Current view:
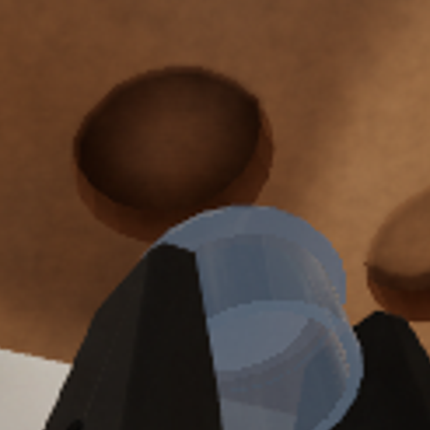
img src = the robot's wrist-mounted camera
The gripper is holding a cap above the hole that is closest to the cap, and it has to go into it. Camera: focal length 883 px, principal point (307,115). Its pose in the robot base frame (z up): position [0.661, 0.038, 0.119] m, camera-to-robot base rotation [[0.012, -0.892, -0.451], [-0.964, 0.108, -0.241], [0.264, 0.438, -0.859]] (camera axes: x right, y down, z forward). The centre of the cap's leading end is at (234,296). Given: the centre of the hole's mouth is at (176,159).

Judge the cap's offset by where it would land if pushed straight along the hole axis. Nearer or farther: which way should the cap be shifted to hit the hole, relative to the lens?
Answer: Nearer

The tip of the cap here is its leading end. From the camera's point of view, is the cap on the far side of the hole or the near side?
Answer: The far side
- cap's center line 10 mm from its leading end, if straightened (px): (255,363)
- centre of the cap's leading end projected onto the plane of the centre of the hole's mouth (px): (196,175)

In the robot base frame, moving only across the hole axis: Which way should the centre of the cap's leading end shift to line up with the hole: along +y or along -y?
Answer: +y
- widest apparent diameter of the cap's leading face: 226 px
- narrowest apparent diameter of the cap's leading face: 176 px

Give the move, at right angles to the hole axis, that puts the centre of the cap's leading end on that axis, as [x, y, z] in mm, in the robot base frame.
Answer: [2.8, 2.5, 0.0]
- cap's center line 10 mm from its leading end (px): (253,363)
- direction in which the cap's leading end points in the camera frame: [-0.25, -0.44, 0.87]

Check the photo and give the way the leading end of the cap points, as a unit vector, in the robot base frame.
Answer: [0.00, -0.02, -1.00]

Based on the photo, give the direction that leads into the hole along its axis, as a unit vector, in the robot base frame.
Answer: [0.00, 0.00, -1.00]
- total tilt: 1°
